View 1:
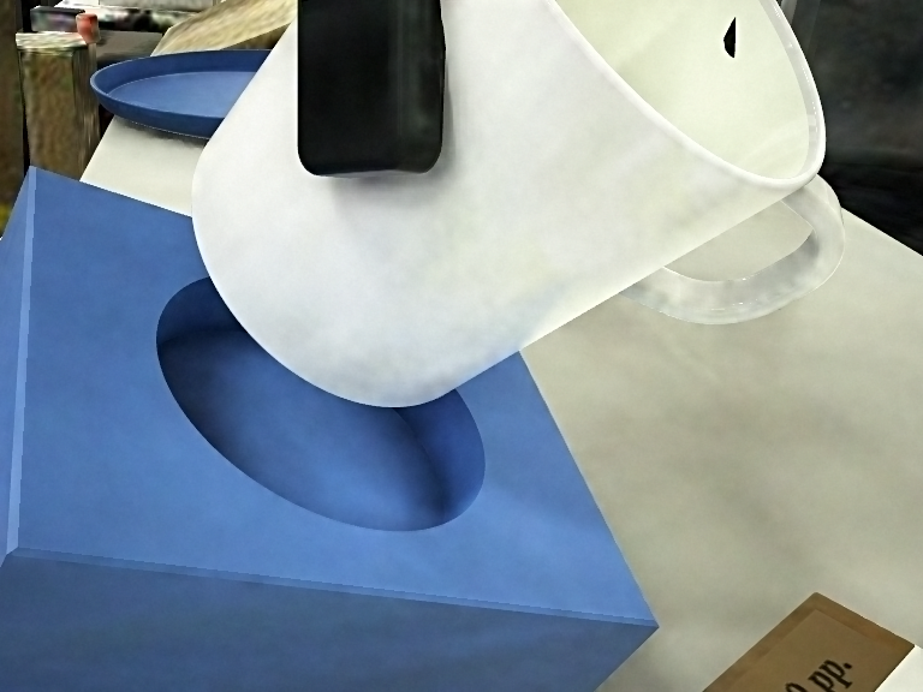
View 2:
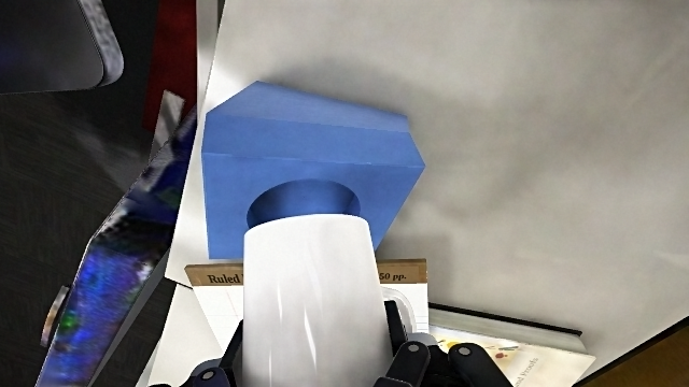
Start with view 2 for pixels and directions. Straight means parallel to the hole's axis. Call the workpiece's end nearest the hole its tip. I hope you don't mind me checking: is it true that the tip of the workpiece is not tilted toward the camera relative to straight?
No
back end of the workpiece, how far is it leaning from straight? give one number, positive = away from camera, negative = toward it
+21°
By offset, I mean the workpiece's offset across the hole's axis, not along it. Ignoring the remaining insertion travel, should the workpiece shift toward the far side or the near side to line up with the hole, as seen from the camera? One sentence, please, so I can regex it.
It should shift toward the far side.
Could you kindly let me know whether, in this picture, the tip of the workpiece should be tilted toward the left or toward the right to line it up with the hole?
The tip should be tilted toward the left.
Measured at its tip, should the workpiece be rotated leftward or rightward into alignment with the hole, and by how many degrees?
Leftward, 3°
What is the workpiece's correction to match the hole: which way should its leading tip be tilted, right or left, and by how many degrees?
Left, 3 degrees
